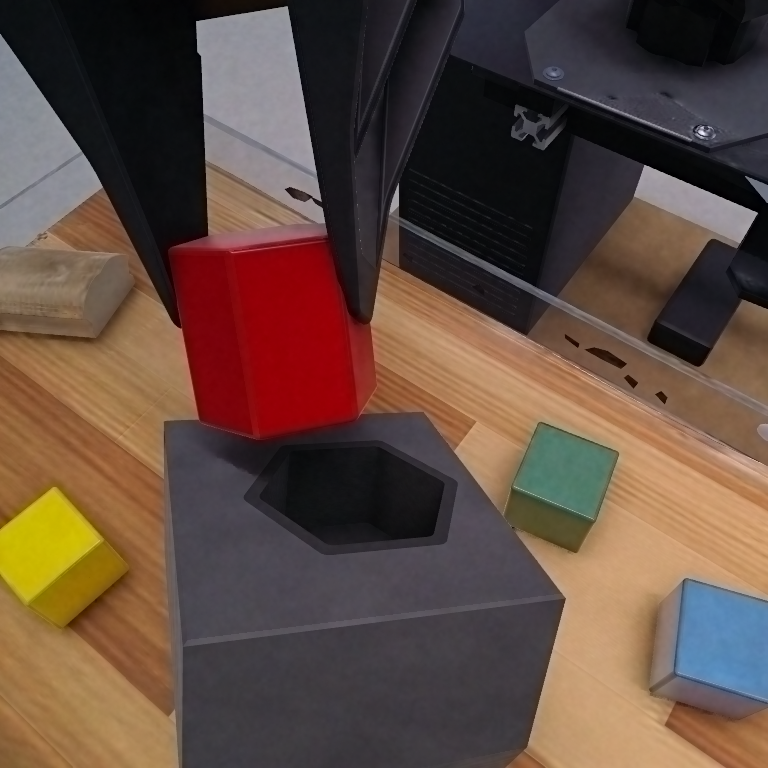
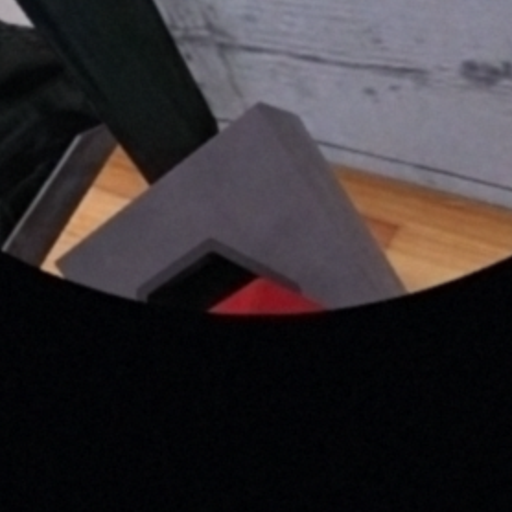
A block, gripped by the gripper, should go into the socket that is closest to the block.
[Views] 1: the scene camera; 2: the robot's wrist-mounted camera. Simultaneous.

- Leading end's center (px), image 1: (292, 407)
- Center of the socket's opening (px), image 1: (356, 490)
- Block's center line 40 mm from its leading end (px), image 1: (266, 234)
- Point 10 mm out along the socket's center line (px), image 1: (360, 453)
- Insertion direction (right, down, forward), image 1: [-0.11, 0.91, 0.40]
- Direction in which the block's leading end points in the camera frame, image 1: [0.10, 0.95, 0.30]
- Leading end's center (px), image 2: (267, 364)
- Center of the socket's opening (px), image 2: (218, 336)
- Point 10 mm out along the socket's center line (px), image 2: (205, 345)
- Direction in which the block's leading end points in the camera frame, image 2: [0.09, -0.29, 0.95]
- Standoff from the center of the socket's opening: 16.6 mm
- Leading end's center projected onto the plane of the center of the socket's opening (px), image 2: (284, 346)
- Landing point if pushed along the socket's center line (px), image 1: (287, 468)
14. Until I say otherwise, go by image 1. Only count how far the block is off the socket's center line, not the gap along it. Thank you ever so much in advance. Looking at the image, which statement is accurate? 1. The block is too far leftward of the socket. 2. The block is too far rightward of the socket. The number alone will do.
1
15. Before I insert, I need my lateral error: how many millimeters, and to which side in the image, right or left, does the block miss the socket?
16.7 mm, left
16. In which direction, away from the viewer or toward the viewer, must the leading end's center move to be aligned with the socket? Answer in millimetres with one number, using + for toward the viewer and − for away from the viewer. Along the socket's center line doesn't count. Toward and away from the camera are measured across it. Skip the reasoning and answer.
7.2
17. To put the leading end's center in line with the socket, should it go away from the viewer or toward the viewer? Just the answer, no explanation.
Toward
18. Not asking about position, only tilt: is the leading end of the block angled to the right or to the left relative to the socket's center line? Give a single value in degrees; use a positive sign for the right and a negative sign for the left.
12
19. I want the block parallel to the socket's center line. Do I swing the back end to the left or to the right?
Right
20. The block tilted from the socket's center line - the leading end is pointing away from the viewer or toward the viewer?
Toward
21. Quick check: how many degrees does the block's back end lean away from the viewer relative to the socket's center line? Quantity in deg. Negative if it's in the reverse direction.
7
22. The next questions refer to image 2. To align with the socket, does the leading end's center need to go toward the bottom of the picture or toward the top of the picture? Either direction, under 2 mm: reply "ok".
ok
